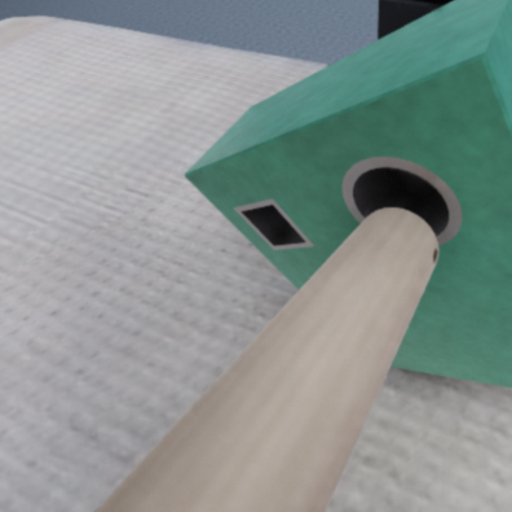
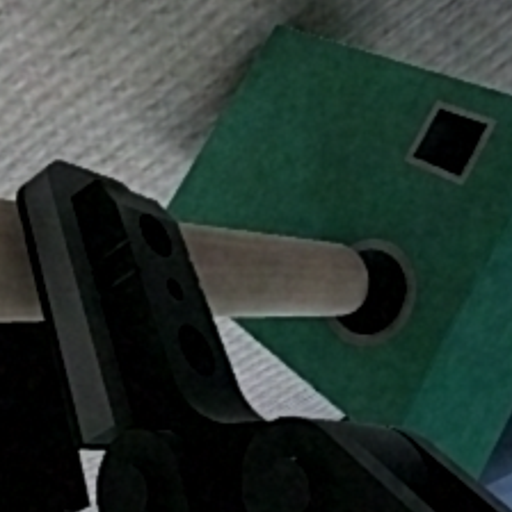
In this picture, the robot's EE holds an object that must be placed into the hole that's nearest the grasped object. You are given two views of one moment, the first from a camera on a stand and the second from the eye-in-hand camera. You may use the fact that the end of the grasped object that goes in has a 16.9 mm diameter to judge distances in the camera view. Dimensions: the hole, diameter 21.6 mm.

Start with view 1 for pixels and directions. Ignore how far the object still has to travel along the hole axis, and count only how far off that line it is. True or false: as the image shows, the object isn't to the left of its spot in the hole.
True

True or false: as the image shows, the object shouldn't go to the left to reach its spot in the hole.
False

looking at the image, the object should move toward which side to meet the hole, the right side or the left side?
the left side

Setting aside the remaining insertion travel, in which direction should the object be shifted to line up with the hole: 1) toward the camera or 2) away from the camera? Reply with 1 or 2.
1

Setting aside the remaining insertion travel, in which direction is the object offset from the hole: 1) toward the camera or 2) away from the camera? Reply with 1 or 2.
2

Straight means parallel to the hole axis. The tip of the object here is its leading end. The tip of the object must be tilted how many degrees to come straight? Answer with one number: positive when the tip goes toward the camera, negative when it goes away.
+22°
